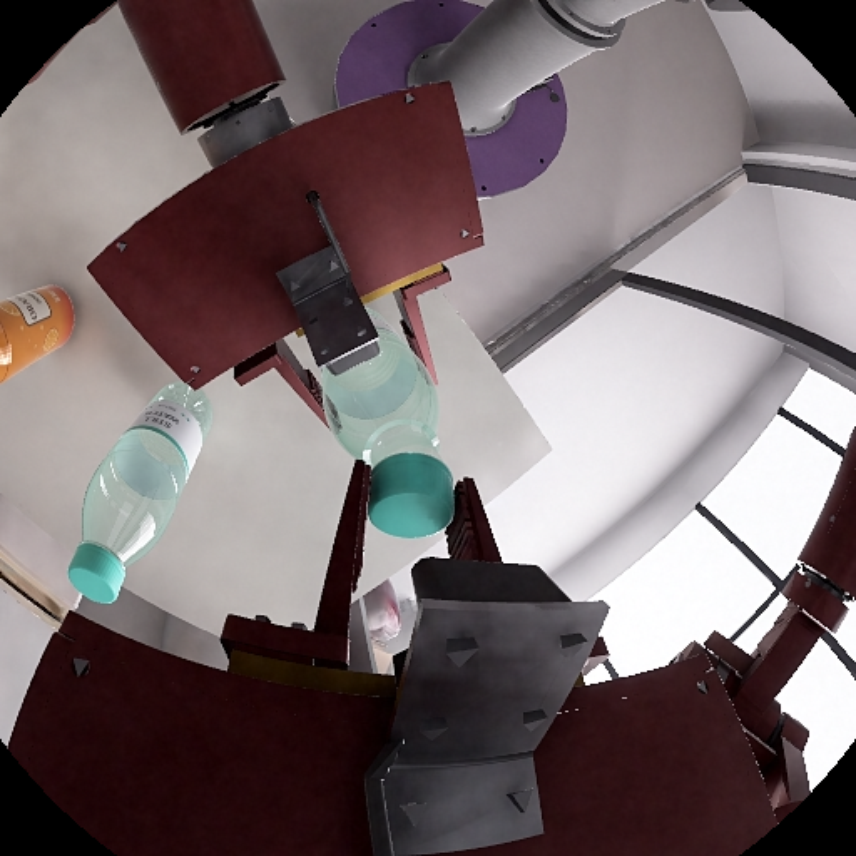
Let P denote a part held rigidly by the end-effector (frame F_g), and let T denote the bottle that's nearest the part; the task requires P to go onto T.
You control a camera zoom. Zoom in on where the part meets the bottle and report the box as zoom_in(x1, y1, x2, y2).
zoom_in(330, 340, 500, 510)
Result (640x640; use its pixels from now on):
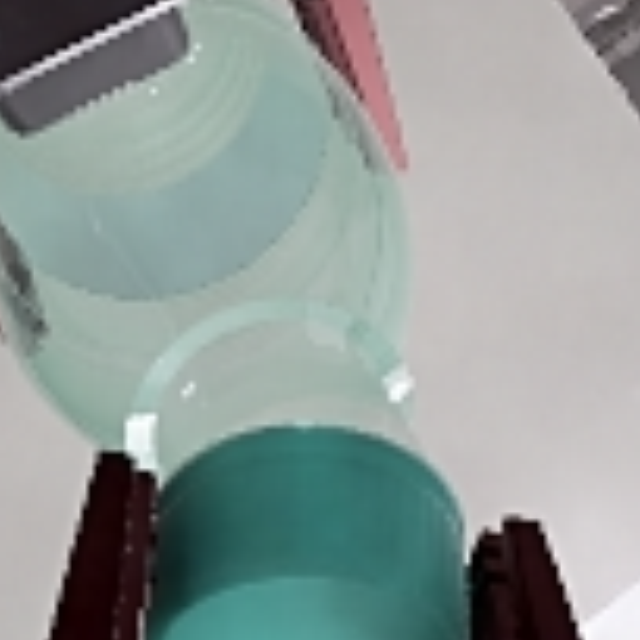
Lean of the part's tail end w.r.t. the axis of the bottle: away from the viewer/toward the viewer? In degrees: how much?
away, 8°
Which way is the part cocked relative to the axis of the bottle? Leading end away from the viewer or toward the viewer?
toward
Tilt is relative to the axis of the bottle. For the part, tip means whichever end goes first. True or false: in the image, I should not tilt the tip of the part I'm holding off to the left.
False
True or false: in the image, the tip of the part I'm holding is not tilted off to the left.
True
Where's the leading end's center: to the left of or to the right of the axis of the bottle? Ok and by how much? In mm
left, 1.0 mm
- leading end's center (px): (305, 534)
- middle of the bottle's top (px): (274, 434)
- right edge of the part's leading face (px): (460, 507)
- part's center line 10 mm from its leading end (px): (305, 610)
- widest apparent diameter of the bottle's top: 293 px
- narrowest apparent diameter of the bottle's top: 240 px
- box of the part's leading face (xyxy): [149, 423, 462, 627]
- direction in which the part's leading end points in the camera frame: [-0.03, -0.66, 0.75]
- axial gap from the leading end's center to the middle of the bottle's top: 16.0 mm
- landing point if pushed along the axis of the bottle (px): (272, 452)
